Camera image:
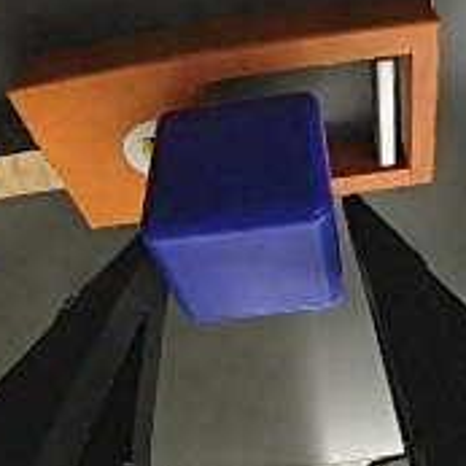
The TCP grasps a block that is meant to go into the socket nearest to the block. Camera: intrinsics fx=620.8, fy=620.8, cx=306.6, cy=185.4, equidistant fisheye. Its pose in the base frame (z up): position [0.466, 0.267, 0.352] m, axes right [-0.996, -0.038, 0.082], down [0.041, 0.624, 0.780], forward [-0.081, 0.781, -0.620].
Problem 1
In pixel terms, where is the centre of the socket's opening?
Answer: (310, 129)
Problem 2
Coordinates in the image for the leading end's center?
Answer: (248, 150)
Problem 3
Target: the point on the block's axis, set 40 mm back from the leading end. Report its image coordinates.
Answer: (249, 274)
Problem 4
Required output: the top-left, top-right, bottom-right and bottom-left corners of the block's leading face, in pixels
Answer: (158, 108), (313, 85), (328, 188), (195, 205)
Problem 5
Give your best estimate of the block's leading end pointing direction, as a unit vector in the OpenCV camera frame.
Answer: [-0.06, -0.73, 0.68]
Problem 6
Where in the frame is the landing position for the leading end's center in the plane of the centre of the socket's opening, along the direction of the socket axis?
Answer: (248, 136)
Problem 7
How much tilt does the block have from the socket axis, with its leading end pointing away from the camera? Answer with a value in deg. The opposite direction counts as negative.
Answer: +4
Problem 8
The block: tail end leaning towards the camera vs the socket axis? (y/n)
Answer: Yes
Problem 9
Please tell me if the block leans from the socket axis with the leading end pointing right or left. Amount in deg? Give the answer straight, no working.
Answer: Right, 1°
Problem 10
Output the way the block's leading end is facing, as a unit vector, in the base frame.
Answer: [-0.02, 0.08, -1.00]
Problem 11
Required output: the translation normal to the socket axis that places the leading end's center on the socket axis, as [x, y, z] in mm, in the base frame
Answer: [-16.9, -1.6, 0.0]
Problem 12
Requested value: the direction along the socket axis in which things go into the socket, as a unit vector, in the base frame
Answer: [0.00, 0.00, -1.00]
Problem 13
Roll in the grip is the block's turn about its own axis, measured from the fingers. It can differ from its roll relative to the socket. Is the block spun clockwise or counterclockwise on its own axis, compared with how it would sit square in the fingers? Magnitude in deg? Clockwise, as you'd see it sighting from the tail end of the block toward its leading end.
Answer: Clockwise, 1°
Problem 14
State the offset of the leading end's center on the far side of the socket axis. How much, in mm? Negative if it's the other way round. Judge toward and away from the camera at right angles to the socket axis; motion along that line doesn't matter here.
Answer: +1
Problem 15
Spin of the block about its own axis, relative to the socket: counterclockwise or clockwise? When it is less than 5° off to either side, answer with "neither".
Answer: neither
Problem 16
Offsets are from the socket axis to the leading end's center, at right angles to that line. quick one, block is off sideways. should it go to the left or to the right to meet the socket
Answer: to the right
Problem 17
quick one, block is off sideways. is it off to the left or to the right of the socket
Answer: to the left
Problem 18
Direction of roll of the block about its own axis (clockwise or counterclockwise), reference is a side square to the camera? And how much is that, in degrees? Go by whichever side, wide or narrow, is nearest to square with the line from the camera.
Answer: Counterclockwise, 11°
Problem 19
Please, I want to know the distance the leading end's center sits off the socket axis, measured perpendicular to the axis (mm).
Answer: 17 mm
